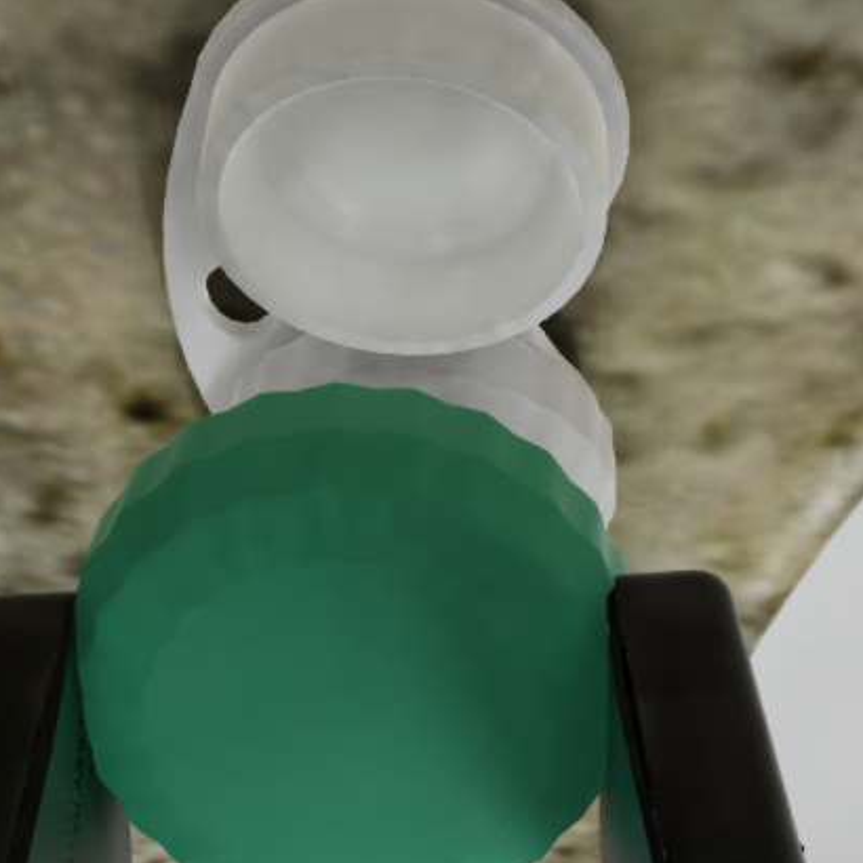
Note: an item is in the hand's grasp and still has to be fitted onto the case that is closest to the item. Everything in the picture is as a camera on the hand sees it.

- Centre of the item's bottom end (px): (358, 624)

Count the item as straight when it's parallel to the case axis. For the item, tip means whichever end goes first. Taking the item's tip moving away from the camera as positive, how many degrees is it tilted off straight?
22°

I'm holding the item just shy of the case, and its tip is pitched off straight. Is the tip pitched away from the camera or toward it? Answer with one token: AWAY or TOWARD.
AWAY
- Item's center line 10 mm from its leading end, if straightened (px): (343, 777)
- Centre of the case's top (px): (400, 220)
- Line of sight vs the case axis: 45 degrees
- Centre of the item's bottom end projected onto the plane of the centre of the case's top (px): (394, 263)
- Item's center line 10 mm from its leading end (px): (344, 730)

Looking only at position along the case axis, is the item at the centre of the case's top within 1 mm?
No
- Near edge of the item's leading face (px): (384, 380)
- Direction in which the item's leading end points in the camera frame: [0.02, -0.50, 0.87]

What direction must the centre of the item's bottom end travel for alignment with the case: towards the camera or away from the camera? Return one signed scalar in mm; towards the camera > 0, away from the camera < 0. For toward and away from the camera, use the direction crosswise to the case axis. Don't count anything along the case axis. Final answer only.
4.1

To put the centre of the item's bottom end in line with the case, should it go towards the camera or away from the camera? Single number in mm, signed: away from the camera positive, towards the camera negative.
-4.1
